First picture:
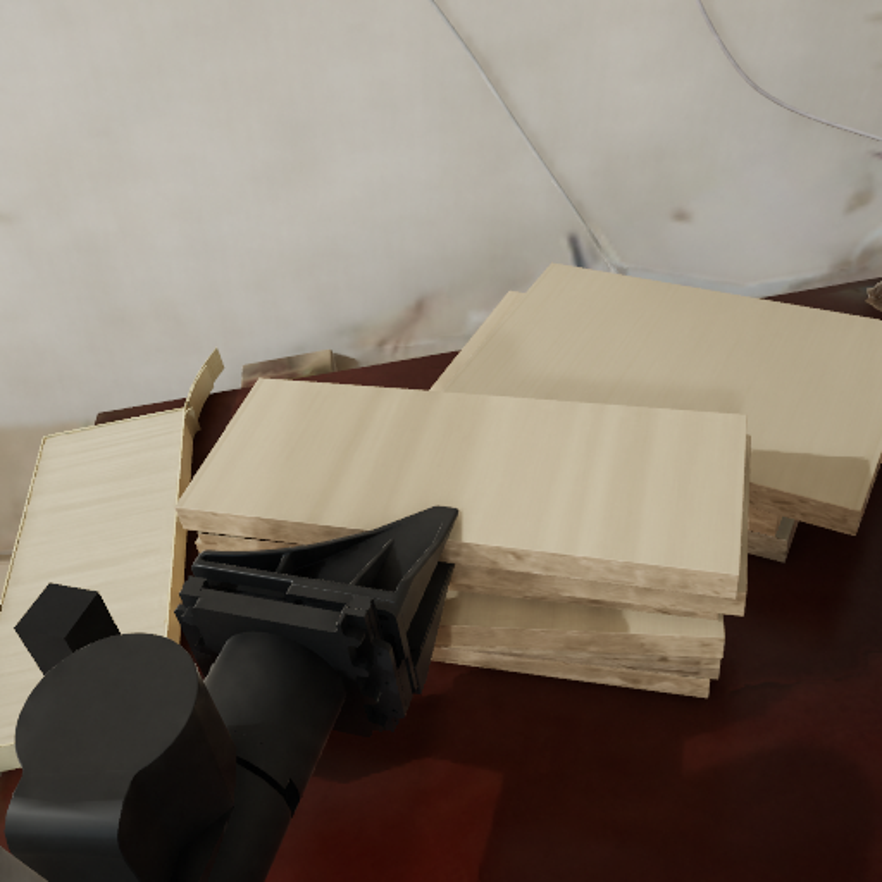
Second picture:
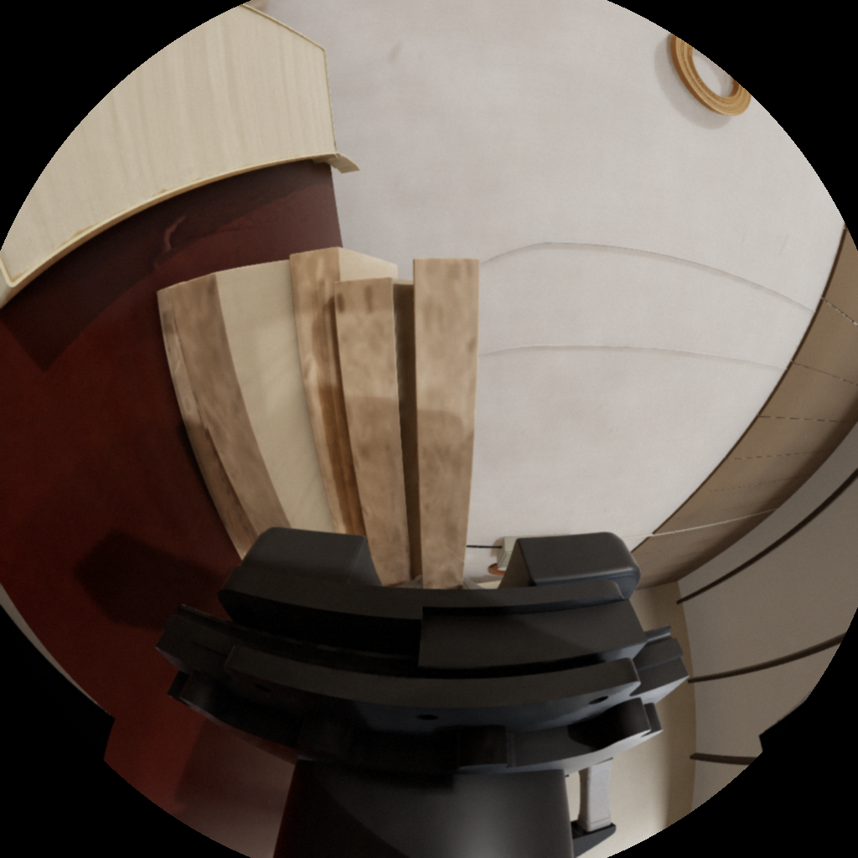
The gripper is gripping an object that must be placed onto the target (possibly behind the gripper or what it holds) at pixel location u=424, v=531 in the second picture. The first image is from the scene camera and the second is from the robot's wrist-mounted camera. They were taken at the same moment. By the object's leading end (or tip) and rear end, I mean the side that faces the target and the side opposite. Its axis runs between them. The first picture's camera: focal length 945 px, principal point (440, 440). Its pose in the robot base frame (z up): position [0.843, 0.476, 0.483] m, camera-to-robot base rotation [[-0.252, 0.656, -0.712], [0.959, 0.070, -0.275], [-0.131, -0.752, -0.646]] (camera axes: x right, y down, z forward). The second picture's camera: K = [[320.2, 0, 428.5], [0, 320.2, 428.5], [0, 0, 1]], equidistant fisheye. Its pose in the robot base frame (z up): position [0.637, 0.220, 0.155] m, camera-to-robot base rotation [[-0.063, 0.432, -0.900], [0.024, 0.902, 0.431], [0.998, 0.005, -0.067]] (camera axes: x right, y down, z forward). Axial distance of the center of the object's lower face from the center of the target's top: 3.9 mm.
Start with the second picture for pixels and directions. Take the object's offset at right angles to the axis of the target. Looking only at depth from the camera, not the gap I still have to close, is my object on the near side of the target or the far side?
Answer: It's on the near side.
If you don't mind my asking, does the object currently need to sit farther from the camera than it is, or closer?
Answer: farther
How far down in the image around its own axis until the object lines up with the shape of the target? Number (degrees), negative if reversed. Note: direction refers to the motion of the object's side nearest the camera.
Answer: 1
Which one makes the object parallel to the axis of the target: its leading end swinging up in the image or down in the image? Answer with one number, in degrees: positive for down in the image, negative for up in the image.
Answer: 1
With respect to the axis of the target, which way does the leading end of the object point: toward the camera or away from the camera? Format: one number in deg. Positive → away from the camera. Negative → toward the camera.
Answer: -1
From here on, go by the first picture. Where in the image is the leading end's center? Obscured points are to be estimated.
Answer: (464, 484)
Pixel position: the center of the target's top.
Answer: (474, 484)
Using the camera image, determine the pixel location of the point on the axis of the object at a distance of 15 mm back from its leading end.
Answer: (461, 463)
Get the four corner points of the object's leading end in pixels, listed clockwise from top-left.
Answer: (265, 399), (744, 438), (736, 599), (183, 529)
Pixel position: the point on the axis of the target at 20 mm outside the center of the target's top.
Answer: (470, 456)
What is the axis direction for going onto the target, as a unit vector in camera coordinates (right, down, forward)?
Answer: [0.13, 0.75, 0.65]
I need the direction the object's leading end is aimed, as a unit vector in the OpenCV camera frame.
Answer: [0.12, 0.75, 0.65]
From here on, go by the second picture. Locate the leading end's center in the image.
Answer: (430, 532)
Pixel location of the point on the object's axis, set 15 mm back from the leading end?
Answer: (456, 533)
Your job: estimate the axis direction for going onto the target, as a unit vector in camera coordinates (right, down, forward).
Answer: [-1.00, -0.01, 0.07]
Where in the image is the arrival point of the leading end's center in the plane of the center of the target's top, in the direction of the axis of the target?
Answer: (423, 532)
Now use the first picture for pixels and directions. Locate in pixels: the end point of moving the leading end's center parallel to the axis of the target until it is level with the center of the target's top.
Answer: (465, 489)
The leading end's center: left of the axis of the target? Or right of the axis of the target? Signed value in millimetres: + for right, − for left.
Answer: -5
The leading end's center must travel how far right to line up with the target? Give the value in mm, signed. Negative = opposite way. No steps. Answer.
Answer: 5
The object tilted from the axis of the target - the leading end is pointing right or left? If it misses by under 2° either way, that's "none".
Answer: none
